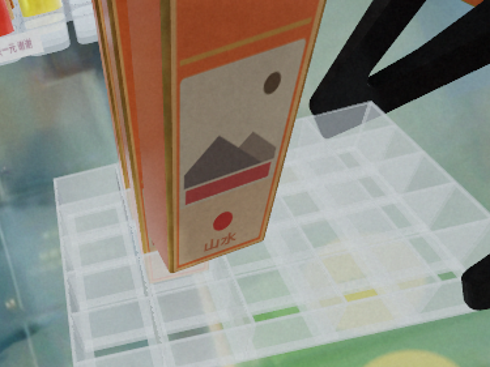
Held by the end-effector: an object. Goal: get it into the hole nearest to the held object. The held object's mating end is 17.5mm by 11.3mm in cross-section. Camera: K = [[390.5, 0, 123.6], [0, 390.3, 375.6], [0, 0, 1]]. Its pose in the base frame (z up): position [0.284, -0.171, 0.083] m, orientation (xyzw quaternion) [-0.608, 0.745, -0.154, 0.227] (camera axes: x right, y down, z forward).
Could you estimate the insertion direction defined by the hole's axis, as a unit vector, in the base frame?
[0.00, 0.00, -1.00]
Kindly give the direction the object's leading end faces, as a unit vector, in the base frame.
[0.08, 0.02, -1.00]
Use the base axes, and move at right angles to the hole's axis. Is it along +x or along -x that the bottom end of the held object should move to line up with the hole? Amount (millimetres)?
+x, 0.5 mm
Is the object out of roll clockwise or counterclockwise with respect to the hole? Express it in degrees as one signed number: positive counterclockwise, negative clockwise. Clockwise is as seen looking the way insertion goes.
9.4
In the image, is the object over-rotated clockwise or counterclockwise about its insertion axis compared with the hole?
counterclockwise
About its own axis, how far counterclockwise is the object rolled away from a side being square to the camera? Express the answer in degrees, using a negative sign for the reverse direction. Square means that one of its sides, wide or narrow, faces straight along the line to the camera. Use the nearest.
27.6
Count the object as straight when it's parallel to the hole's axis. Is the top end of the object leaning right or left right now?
Right
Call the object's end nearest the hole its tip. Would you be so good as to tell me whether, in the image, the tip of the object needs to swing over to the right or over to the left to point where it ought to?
It needs to swing 2.1° over to the right.
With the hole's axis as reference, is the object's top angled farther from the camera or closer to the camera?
closer
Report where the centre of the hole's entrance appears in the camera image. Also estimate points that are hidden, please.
(199, 309)
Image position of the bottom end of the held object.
(204, 237)
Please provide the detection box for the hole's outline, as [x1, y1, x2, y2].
[152, 279, 251, 342]
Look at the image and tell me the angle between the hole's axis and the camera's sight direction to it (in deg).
39.9 deg
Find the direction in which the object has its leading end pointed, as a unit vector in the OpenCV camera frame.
[0.12, 0.44, 0.89]
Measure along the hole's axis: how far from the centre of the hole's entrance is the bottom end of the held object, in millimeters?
20.0 mm
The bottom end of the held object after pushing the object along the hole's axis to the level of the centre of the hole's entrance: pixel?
(201, 310)
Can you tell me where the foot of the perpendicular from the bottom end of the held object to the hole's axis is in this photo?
(201, 235)
